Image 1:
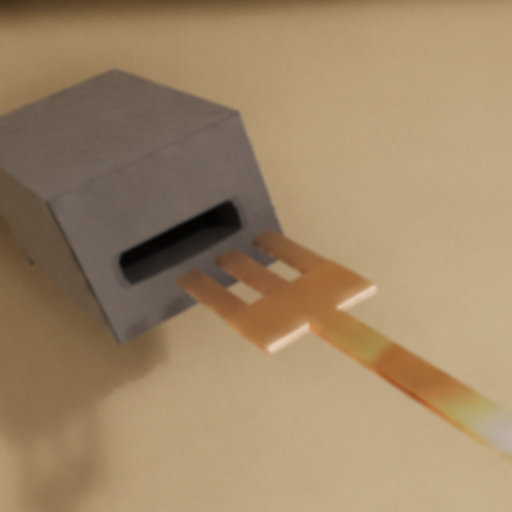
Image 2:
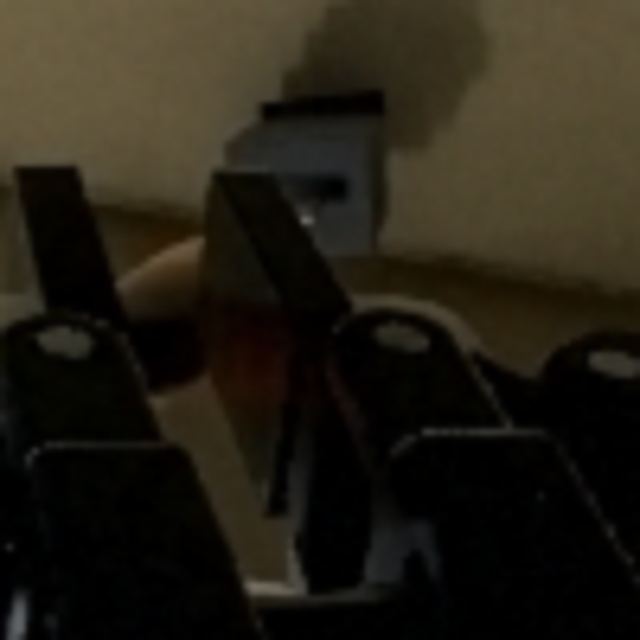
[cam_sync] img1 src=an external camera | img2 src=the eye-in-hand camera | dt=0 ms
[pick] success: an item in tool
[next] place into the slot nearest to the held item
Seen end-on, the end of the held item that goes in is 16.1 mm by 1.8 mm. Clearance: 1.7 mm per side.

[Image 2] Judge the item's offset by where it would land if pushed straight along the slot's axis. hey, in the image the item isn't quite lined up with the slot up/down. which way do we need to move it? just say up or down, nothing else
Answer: up
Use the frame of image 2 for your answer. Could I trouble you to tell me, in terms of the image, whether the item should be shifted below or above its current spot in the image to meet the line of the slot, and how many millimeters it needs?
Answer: Above, 1 mm
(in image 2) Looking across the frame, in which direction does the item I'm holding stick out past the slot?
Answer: To the left.
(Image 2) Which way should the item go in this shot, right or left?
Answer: It should go right.
